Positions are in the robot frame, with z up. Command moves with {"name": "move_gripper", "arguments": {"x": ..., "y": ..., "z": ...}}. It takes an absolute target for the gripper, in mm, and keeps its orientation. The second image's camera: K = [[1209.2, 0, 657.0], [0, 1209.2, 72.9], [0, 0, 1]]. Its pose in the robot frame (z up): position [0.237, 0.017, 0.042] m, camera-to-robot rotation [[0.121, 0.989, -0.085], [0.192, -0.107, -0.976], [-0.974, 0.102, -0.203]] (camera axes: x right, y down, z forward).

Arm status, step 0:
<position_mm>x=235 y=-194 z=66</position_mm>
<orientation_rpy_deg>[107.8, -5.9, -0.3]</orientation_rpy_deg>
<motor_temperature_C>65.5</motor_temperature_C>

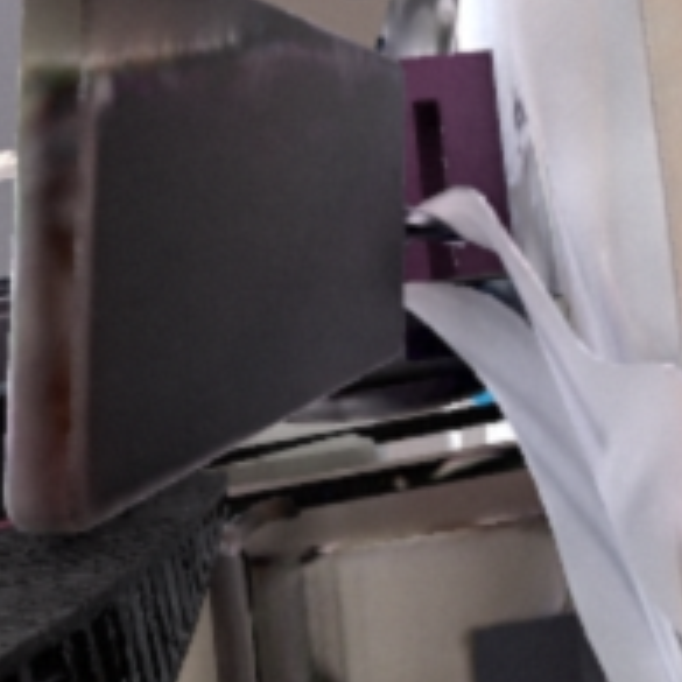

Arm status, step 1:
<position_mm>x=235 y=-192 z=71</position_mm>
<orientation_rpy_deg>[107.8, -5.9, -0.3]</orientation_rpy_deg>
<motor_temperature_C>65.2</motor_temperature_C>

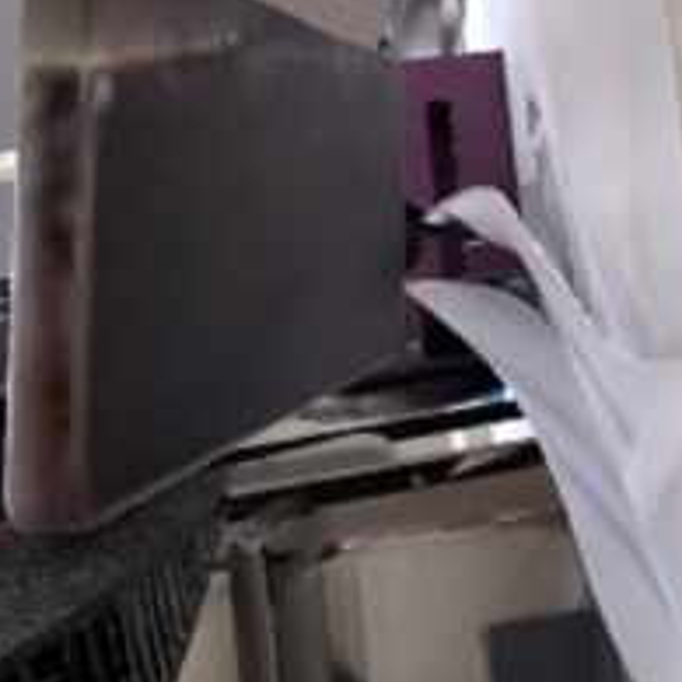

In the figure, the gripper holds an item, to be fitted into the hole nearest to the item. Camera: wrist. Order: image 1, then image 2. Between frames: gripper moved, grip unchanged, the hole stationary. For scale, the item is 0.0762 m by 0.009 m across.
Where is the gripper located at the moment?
x=235 y=-192 z=71
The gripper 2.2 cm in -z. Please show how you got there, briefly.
Now at x=235 y=-192 z=71
Move by x=0 y=0 z=-22
x: 235 + 0 = 235
y: -192 + 0 = -192
z: 71 - 22 = 49
=> {"name": "move_gripper", "arguments": {"x": 235, "y": -192, "z": 49}}
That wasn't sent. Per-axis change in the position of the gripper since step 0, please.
x=0 y=2 z=5
